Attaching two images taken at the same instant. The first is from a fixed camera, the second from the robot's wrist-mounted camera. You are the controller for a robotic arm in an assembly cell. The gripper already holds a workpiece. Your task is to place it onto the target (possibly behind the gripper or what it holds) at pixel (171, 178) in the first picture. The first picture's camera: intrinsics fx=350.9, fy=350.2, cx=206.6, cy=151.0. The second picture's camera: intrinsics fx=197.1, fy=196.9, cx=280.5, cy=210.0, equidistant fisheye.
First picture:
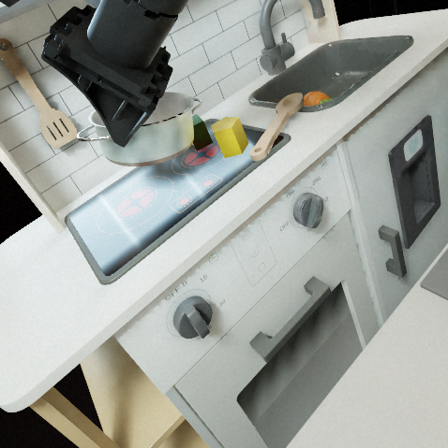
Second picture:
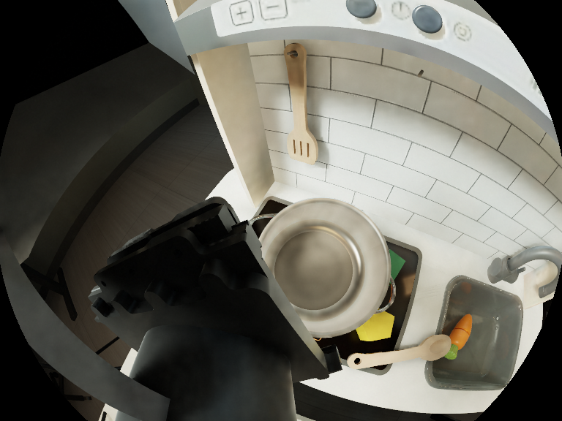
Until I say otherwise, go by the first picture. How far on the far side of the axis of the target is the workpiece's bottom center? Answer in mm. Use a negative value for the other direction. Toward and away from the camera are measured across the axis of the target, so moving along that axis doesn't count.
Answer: -11.4

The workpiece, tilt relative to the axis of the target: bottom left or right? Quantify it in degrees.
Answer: left, 15°

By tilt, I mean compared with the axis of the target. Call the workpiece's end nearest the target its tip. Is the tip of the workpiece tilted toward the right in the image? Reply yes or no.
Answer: no

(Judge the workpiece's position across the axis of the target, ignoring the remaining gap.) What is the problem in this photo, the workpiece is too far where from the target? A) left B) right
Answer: A

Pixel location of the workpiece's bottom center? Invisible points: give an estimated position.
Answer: (150, 147)

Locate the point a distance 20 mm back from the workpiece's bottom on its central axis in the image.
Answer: (147, 133)

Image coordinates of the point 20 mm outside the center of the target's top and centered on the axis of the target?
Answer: (164, 166)

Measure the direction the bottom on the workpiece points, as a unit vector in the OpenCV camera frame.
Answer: [0.12, 0.89, 0.43]

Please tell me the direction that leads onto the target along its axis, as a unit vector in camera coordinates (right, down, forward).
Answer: [0.38, 0.81, 0.44]

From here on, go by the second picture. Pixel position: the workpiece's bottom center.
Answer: (315, 270)

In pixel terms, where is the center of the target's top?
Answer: (321, 277)

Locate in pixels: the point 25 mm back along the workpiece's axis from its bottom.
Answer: (320, 268)

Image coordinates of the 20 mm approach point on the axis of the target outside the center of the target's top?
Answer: (322, 274)

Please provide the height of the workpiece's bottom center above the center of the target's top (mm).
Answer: 57.1 mm

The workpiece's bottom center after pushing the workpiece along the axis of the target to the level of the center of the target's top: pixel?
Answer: (313, 282)

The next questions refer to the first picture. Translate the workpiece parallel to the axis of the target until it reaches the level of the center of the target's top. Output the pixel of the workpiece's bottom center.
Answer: (170, 183)

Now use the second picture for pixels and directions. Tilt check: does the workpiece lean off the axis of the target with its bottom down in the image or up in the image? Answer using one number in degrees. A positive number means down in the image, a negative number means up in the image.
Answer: -13

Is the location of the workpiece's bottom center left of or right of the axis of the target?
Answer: left

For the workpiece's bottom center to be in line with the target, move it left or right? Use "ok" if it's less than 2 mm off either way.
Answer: right
